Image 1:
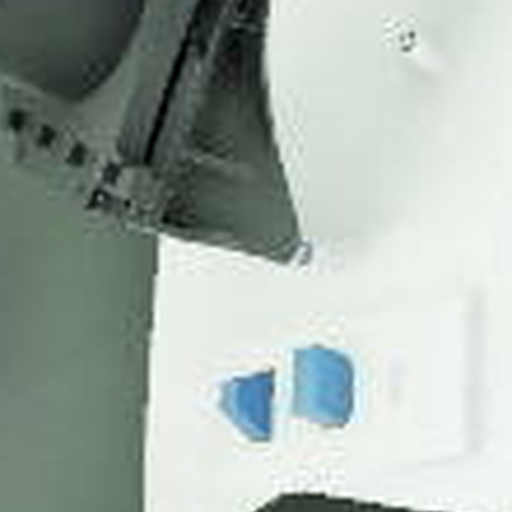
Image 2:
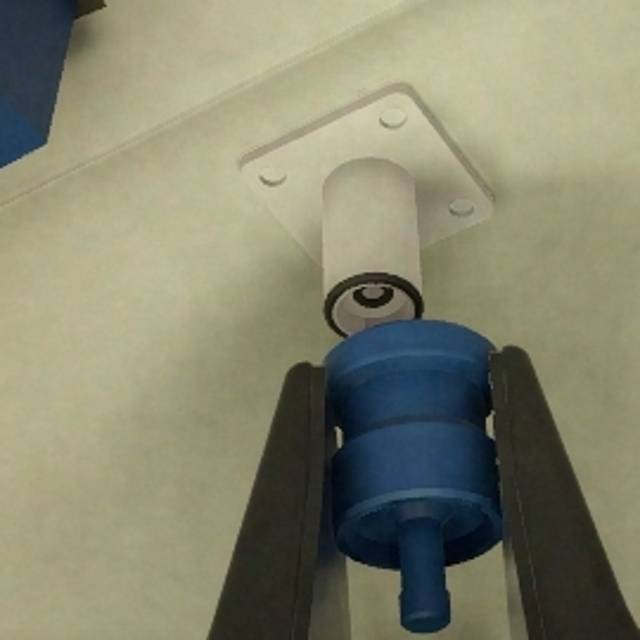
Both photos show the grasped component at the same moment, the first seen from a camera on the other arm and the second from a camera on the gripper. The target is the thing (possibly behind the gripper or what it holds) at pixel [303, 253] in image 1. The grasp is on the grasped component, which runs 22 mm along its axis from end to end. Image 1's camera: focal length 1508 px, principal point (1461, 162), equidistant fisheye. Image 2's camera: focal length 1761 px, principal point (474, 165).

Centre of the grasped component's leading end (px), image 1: (286, 246)
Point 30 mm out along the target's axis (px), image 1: (242, 224)
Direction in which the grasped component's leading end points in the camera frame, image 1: [-0.01, 0.50, 0.87]
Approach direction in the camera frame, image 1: [0.04, 0.33, 0.94]
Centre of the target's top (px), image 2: (373, 312)
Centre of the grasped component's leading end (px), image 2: (410, 364)
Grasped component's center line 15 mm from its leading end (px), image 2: (420, 534)
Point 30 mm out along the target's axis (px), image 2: (386, 617)
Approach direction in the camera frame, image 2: [-0.07, -0.66, 0.75]
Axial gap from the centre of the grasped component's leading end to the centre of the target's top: 6.4 mm
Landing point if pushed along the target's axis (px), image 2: (406, 307)
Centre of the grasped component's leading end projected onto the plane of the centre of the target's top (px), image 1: (298, 252)

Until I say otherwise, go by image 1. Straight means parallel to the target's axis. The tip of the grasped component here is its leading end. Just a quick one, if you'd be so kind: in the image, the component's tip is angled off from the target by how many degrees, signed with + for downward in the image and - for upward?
+11°

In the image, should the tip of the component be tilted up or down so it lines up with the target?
up

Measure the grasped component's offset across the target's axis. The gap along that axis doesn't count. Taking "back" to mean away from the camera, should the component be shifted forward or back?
forward
